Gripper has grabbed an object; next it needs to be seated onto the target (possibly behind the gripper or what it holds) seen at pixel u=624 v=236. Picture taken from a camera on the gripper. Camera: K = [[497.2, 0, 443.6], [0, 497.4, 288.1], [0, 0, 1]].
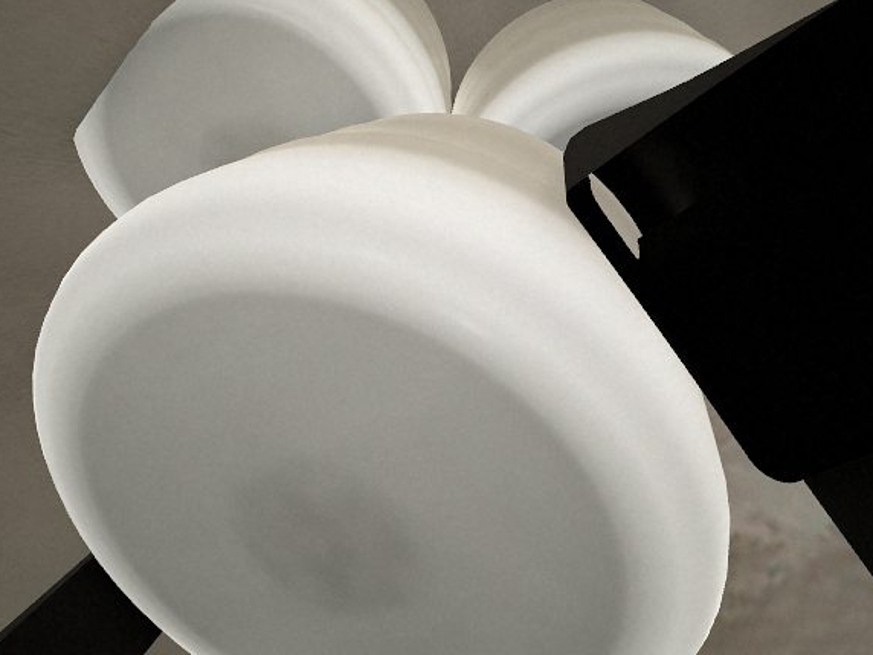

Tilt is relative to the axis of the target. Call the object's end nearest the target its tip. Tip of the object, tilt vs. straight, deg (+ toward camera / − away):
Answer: -17°
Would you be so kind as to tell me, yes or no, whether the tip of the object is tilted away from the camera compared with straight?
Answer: Yes
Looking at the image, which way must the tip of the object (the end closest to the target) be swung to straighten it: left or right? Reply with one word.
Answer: left
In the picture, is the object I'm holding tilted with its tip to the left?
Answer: No
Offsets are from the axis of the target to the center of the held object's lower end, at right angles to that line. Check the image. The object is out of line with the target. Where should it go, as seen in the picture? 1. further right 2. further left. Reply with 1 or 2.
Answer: 1
